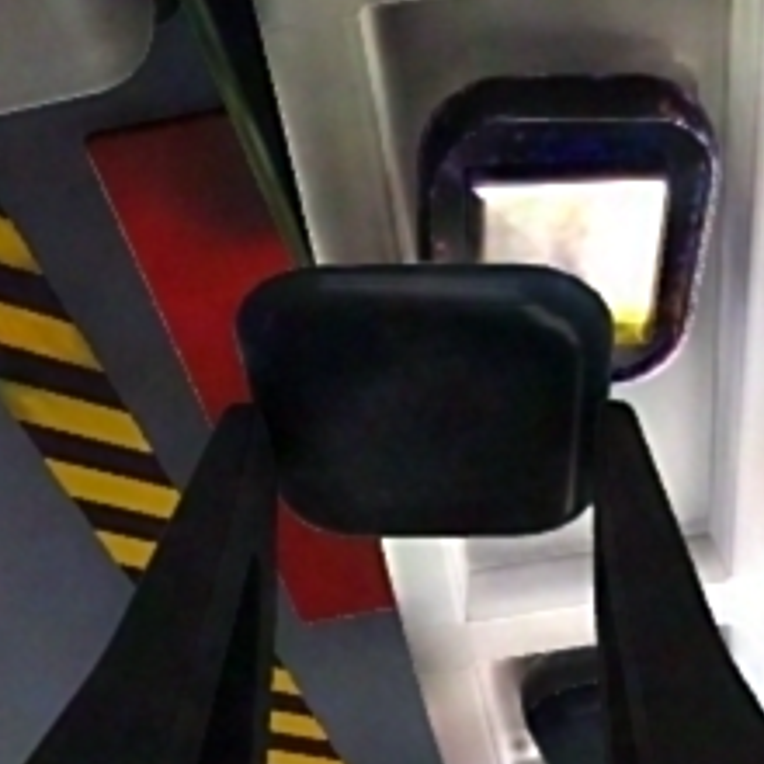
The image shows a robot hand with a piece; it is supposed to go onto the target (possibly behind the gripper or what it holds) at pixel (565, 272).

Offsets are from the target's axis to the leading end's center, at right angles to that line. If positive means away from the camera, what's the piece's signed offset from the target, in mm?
-11 mm
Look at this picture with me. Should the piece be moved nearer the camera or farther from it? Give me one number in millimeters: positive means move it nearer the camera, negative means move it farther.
-11 mm
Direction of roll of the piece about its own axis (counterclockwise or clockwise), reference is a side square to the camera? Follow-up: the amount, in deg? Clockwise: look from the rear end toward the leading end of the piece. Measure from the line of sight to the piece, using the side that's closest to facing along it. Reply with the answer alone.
4° counterclockwise
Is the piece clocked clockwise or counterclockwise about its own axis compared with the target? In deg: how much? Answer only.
2° counterclockwise
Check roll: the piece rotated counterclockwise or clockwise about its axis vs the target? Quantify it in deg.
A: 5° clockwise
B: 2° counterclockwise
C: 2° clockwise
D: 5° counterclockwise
B
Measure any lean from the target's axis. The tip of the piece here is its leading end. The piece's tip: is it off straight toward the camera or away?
Toward, by 7°.
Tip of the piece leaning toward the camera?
Yes
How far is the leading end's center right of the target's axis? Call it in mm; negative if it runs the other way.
-19
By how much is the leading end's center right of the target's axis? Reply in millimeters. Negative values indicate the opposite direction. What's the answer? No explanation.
-19
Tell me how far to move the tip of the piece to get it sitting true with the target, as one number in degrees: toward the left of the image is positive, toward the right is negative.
7°
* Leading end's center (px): [432, 410]
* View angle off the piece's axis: 52°
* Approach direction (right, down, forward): [-0.11, -0.72, 0.69]
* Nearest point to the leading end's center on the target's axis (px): [607, 449]
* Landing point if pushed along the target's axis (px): [412, 230]
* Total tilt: 10°
